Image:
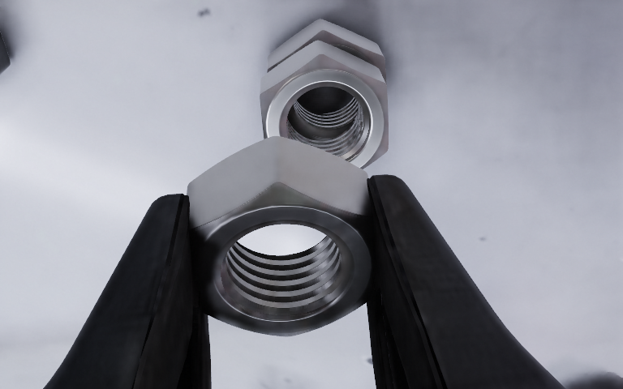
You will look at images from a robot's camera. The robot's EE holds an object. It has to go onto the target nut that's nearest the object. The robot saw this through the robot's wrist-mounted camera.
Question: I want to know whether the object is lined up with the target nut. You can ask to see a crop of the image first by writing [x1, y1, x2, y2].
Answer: [40, 0, 420, 380]
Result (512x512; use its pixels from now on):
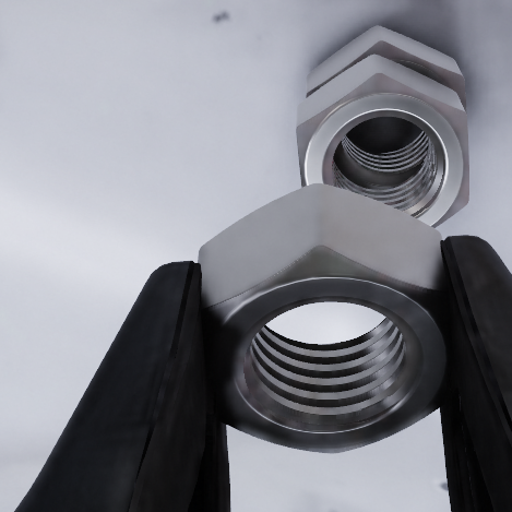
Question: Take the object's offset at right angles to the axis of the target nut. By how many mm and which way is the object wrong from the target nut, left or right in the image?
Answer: 8.4 mm left
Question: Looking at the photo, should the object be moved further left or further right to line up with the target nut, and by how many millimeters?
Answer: Further right, 8.4 mm
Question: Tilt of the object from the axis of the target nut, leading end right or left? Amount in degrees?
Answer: 0°
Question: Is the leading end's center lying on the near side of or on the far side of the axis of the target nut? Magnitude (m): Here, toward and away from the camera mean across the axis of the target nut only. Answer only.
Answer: 0.0035 m to the near side
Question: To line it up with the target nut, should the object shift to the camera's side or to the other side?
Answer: the other side
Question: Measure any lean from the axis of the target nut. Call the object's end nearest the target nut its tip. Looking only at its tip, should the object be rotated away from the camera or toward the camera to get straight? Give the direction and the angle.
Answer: Away from the camera, 12°
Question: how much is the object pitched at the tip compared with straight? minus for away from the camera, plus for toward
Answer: +12°
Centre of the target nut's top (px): [384, 169]
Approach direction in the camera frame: [-0.05, -0.45, 0.89]
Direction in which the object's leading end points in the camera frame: [-0.07, -0.62, 0.78]
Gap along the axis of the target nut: 0.0386 m
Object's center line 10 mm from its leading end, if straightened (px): [325, 335]
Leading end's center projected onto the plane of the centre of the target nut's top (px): [320, 152]
